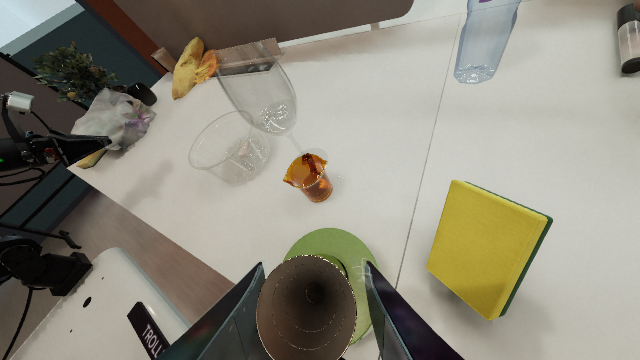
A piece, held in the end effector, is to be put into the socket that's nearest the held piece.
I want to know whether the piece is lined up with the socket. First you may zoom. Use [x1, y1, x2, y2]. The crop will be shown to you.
[190, 110, 440, 360]
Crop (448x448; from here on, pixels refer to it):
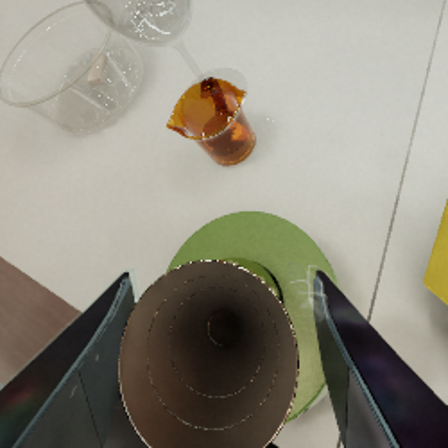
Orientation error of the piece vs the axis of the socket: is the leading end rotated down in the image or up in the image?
up
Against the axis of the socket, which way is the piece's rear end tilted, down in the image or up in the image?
down
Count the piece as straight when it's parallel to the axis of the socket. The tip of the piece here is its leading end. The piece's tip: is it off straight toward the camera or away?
Away, by 19°.
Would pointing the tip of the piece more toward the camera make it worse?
No
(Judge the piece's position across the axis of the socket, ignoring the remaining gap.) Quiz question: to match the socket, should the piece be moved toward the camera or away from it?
Away from it
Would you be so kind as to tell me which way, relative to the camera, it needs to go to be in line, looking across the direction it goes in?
Away from the camera
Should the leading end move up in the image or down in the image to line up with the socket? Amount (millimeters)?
up, 1.6 mm
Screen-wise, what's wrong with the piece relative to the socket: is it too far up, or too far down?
It's too far down on the screen.
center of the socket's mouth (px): (241,305)
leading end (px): (234,306)
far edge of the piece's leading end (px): (190,293)
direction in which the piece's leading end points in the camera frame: [0.06, 0.37, 0.93]
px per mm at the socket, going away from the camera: 1.6
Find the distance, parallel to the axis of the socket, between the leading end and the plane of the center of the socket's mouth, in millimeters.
Unclear at this size: roughly 9 to 34 mm. A closer look would settle it.
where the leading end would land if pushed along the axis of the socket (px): (245,310)
